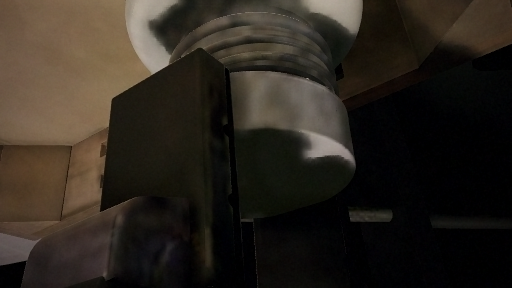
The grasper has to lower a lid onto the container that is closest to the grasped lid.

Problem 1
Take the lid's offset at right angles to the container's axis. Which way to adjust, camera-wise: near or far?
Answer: Far.
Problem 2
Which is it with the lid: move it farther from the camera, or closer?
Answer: Move it farther from the camera, 1.8 mm.
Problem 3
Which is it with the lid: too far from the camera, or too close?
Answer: Too close to the camera, 1.8 mm.
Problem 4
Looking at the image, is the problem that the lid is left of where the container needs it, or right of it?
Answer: It's left of it.
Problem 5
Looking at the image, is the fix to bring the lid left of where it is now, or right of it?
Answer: The fix is to bring it right.
